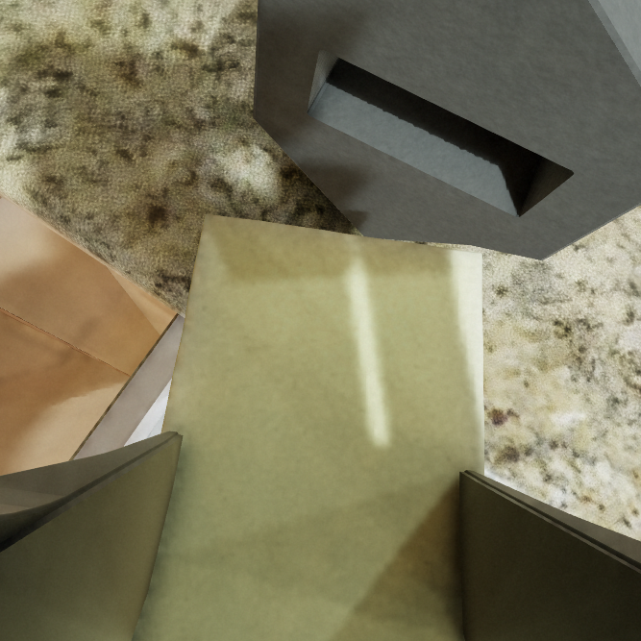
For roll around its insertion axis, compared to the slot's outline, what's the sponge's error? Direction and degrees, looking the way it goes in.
Counterclockwise 3°
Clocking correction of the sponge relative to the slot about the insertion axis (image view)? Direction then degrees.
CW 3 deg
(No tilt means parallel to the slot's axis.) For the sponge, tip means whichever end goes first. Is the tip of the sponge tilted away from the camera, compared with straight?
Yes
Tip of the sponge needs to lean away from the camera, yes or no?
No
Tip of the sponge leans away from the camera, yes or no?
Yes
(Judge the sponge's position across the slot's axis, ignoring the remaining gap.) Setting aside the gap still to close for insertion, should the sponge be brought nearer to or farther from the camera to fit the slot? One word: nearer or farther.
nearer
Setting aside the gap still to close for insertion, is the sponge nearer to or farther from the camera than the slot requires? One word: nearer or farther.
farther
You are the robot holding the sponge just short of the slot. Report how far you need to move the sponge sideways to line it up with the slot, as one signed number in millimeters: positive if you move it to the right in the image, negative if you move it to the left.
+8.7 mm
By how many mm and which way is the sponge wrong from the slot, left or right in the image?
8.7 mm left
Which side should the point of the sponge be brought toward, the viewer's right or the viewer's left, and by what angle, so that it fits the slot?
The viewer's right, 19°
